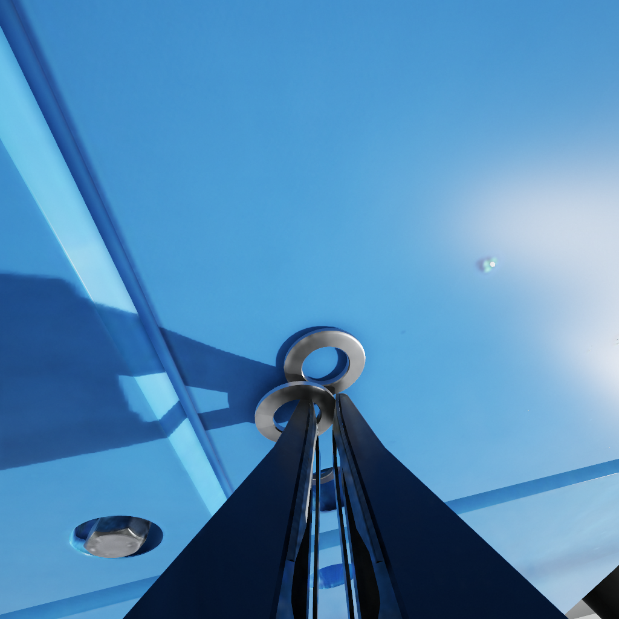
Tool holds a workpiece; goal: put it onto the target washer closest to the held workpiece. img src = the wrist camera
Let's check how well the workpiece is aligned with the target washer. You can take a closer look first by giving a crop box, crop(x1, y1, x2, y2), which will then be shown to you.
crop(230, 250, 450, 470)
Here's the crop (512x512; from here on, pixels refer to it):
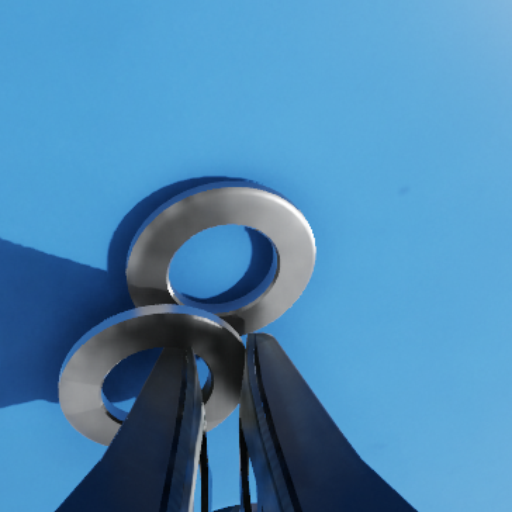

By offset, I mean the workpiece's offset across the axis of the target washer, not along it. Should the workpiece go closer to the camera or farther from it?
Closer

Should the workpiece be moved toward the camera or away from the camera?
toward the camera
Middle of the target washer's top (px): [224, 272]
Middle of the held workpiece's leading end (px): [155, 375]

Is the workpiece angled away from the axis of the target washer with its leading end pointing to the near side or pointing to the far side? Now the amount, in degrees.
0°
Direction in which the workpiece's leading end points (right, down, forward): [-0.16, -0.45, 0.88]
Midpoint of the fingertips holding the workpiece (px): [216, 369]
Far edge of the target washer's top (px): [236, 341]
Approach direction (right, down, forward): [-0.16, -0.45, 0.88]
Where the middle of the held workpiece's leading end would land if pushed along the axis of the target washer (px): [152, 357]
